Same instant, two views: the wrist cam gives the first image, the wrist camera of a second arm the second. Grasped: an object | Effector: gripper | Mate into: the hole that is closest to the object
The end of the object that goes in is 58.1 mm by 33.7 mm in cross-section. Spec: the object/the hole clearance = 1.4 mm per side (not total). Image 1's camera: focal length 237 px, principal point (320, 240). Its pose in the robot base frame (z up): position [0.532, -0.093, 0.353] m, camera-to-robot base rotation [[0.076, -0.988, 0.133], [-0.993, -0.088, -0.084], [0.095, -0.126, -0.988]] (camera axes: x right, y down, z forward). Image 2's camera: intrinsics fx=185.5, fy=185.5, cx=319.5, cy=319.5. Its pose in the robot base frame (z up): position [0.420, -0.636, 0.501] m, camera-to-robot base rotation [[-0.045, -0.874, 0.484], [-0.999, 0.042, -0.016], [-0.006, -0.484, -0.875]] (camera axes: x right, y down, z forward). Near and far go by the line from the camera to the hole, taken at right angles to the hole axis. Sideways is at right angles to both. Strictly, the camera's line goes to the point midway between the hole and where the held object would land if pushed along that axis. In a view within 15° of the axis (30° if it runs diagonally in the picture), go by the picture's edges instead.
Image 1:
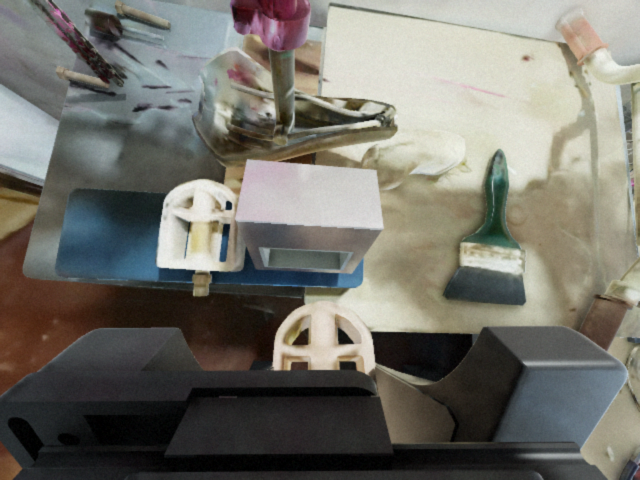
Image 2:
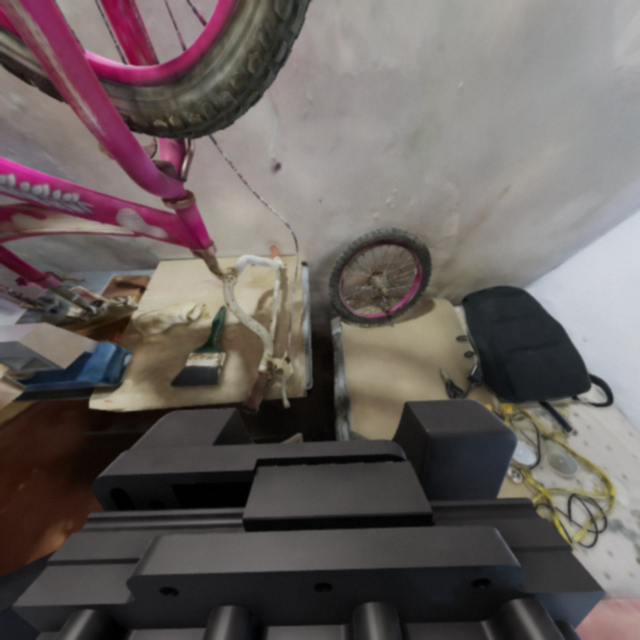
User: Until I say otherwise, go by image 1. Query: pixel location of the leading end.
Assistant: (322, 308)
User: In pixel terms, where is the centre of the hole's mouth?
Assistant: (305, 260)
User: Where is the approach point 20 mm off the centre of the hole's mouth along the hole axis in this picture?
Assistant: (304, 285)
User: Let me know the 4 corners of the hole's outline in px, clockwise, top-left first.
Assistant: (263, 248), (349, 252), (340, 269), (267, 266)
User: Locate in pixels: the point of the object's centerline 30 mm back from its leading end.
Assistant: (323, 355)
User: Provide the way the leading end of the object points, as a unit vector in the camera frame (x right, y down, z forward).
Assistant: [-0.01, -0.85, 0.53]
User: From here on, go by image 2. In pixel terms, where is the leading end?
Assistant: (9, 379)
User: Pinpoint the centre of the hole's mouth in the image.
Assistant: (25, 362)
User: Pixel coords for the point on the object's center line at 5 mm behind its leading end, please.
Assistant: (5, 382)
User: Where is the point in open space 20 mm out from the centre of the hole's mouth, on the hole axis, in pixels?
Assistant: (13, 372)
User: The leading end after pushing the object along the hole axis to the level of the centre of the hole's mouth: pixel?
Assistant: (32, 361)
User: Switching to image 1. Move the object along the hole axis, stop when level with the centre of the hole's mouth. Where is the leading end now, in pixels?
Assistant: (322, 260)
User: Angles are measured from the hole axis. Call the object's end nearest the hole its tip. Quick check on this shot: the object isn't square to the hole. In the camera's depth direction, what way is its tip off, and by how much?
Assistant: Away from the camera, 6°
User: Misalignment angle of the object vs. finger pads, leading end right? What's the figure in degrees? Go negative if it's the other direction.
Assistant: 0
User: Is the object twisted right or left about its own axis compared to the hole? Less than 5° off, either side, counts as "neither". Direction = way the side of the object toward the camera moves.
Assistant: Left
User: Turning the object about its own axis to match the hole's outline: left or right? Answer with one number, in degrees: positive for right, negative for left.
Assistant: 6
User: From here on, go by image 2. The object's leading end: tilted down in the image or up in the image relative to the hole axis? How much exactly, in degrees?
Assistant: Down, 5°
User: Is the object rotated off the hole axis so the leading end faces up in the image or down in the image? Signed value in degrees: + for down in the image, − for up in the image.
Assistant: 5
